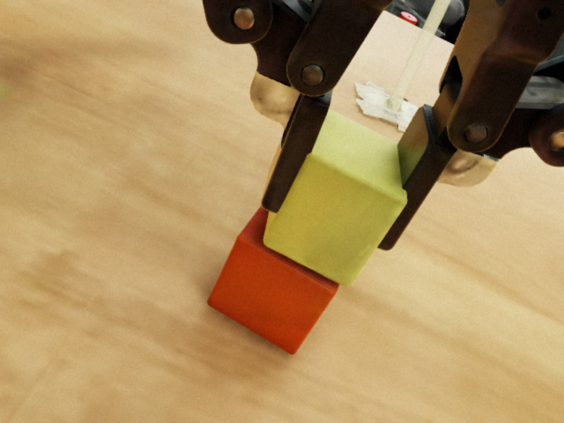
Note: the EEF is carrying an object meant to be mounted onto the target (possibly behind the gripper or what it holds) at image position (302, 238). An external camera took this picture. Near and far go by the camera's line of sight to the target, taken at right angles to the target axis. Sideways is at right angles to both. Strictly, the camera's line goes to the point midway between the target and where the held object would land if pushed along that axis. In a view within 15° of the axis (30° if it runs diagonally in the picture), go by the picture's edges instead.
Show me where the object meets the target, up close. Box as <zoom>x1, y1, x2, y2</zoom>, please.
<zoom>200, 120, 450, 370</zoom>
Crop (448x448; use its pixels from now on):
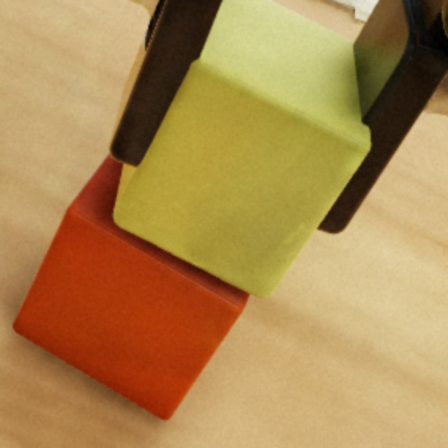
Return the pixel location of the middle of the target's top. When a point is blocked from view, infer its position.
(183, 212)
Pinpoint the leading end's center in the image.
(195, 208)
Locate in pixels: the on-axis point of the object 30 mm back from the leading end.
(270, 71)
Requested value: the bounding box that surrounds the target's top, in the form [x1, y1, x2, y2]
[65, 124, 288, 313]
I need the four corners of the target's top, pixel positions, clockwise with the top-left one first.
(131, 124), (288, 215), (243, 313), (65, 208)
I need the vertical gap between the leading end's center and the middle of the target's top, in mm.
1.4 mm
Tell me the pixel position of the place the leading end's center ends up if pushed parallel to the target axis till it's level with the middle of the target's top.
(192, 213)
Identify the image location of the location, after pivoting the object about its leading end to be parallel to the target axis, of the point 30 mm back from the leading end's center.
(272, 74)
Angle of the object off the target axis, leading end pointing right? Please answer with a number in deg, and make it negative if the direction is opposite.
1
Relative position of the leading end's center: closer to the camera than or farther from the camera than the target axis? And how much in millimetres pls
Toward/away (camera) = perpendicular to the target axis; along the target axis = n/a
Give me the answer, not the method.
farther, 0.8 mm
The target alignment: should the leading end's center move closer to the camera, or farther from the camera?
closer
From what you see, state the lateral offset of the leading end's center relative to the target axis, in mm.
1.7 mm
